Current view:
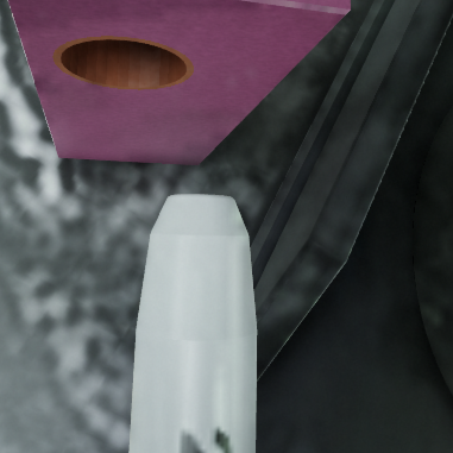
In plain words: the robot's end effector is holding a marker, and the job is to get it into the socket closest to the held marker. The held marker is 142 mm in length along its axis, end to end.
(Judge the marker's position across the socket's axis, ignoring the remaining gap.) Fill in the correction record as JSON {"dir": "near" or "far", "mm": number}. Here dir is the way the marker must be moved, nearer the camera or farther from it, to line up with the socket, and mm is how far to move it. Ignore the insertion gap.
{"dir": "far", "mm": 4.7}
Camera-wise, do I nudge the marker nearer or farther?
farther
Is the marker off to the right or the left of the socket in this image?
The right
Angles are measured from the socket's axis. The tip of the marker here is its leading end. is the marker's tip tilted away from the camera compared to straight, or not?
no
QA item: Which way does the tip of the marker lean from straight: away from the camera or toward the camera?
The tip leans 5° toward the camera.
